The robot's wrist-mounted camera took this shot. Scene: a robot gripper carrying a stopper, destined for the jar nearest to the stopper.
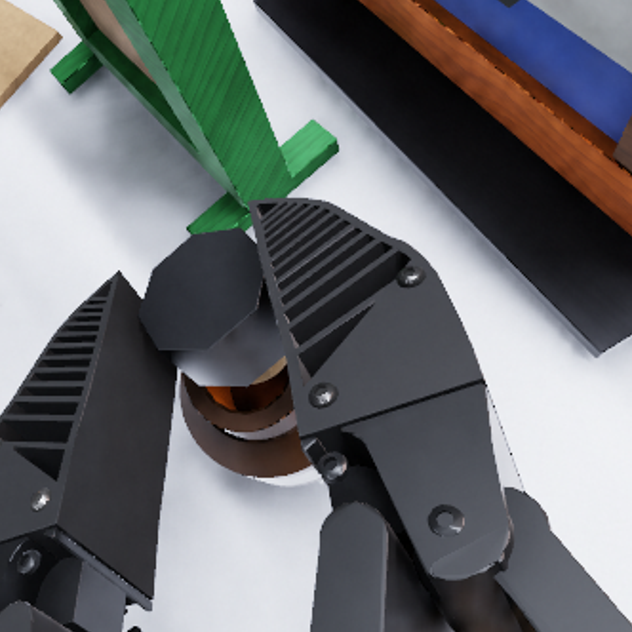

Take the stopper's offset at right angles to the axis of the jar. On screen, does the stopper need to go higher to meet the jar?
No

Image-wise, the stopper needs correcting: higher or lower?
Lower

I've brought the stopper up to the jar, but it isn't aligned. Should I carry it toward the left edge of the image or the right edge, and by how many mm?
The left edge, 4.6 mm

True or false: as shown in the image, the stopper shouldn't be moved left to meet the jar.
False

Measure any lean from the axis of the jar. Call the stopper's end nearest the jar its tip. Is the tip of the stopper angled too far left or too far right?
Too far right

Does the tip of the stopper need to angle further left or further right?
Further left

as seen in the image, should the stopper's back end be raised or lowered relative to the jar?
it should be lowered.

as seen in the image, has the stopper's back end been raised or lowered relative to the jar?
it's been raised.
